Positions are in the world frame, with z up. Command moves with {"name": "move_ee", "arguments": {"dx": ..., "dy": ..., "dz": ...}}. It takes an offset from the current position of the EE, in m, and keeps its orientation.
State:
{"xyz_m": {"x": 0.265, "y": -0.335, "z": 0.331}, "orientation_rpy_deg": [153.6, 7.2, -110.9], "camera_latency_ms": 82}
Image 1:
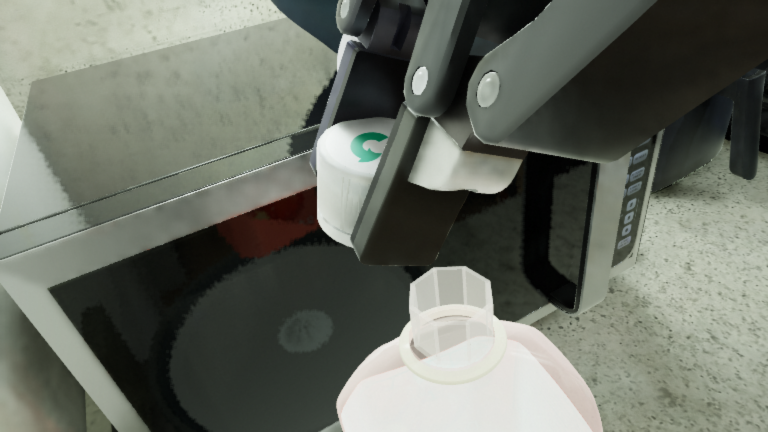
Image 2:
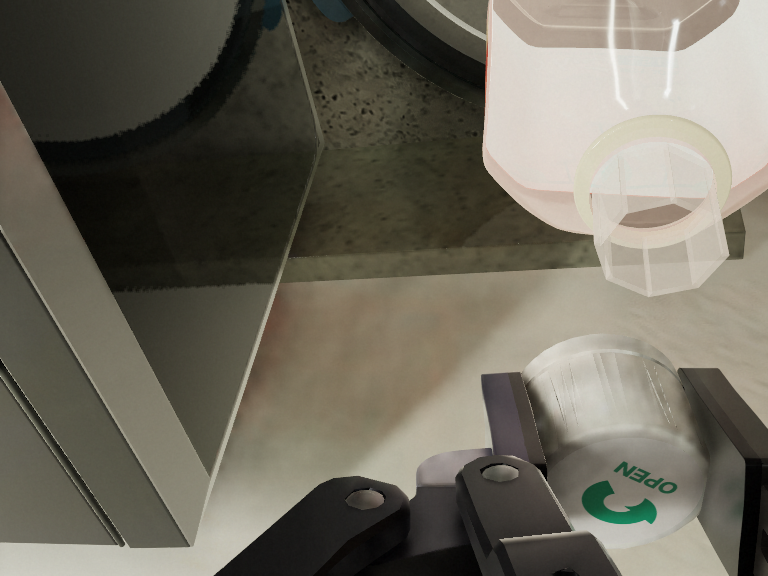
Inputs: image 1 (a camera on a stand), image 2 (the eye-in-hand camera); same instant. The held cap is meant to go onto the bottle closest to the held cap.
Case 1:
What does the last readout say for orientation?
[153.6, 7.2, -110.9]
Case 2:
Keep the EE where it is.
{"name": "move_ee", "arguments": {"dx": 0.000, "dy": 0.000, "dz": 0.000}}
